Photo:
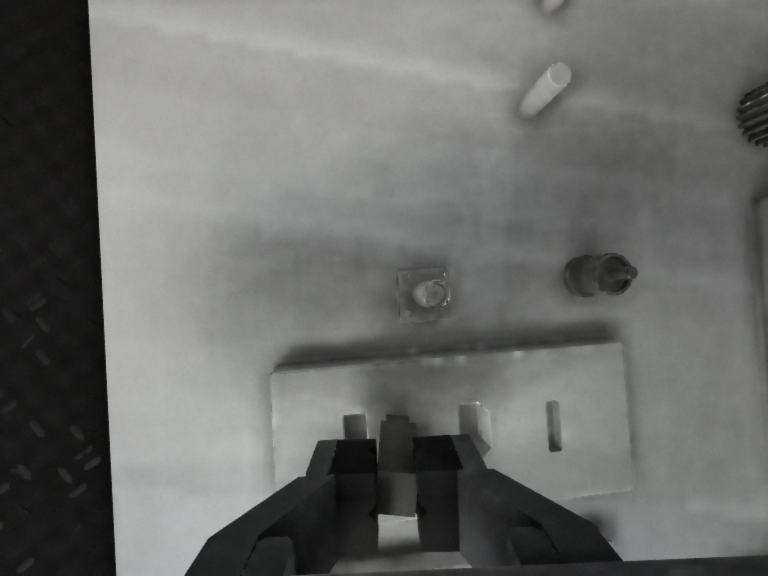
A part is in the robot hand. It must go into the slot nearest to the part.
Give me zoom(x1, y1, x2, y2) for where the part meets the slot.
zoom(330, 330, 510, 510)
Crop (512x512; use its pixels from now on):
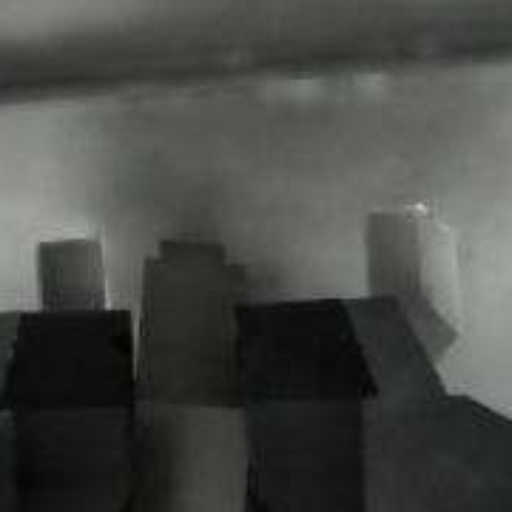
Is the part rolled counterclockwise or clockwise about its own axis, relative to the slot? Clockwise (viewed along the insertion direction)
Clockwise
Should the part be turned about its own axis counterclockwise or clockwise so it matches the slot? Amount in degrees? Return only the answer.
Counterclockwise, 8°
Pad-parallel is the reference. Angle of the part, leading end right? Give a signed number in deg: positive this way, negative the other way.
1
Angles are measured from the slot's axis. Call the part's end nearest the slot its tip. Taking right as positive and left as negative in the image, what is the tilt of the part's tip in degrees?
7°
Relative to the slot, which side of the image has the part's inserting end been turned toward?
Right
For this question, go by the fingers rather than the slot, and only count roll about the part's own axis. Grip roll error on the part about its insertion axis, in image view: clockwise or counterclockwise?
clockwise
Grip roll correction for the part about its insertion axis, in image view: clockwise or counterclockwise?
counterclockwise
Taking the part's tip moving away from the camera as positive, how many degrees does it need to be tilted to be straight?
-2°
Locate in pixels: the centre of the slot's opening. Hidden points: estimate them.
[75, 330]
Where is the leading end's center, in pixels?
[185, 328]
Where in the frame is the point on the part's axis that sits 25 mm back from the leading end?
[188, 462]
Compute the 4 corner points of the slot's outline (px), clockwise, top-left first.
[35, 243], [105, 236], [116, 418], [45, 426]
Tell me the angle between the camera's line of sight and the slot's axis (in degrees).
24°
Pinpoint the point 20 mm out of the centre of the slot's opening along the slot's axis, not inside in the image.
[81, 433]
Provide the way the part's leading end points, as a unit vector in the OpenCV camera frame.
[0.02, 0.04, 1.00]
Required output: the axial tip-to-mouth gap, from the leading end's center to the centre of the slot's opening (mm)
1.9 mm
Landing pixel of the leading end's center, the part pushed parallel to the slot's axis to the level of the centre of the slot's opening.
[183, 320]
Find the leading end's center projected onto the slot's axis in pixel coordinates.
[76, 338]
